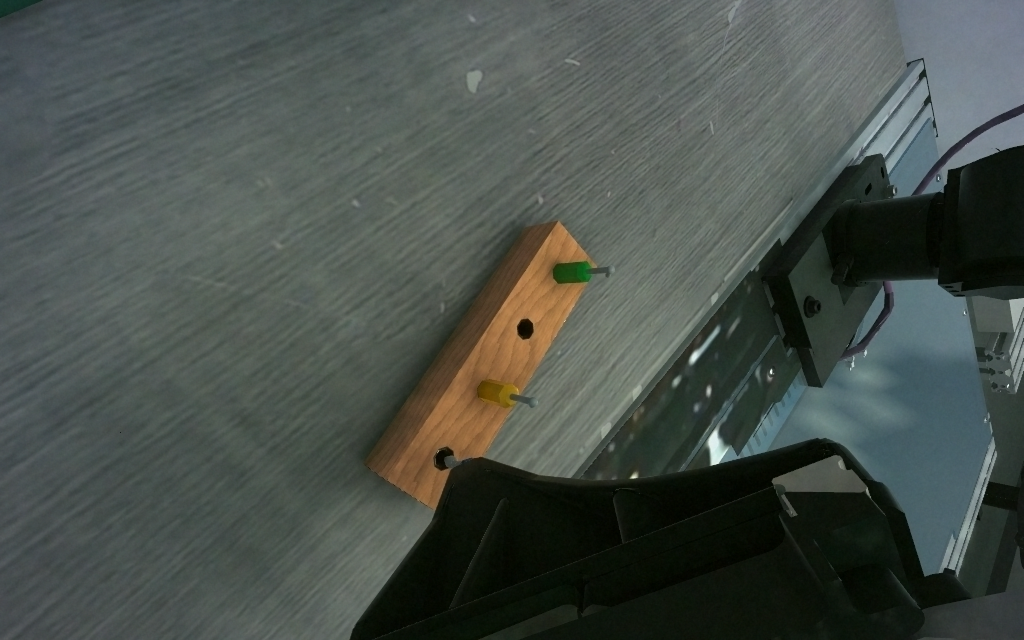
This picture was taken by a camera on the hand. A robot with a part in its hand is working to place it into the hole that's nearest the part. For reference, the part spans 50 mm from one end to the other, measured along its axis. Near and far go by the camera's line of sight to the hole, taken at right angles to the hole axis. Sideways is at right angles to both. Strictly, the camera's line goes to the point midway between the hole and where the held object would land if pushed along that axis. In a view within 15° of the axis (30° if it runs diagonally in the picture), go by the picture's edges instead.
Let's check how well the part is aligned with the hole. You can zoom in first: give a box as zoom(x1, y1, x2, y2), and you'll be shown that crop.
zoom(390, 420, 490, 520)
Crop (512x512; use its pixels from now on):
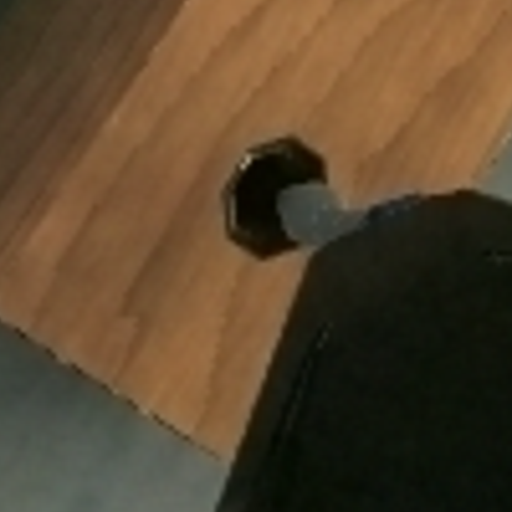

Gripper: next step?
Shift the part 2.7 mm farther from the camera. Then push it straight in.
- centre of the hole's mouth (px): (276, 198)
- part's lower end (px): (285, 199)
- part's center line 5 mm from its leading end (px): (316, 216)
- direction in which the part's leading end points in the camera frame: [-0.57, -0.03, 0.82]
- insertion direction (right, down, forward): [-0.58, -0.02, 0.81]
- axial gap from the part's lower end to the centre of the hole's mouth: 5.4 mm
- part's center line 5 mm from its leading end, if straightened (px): (318, 215)
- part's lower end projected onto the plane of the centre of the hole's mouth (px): (251, 182)
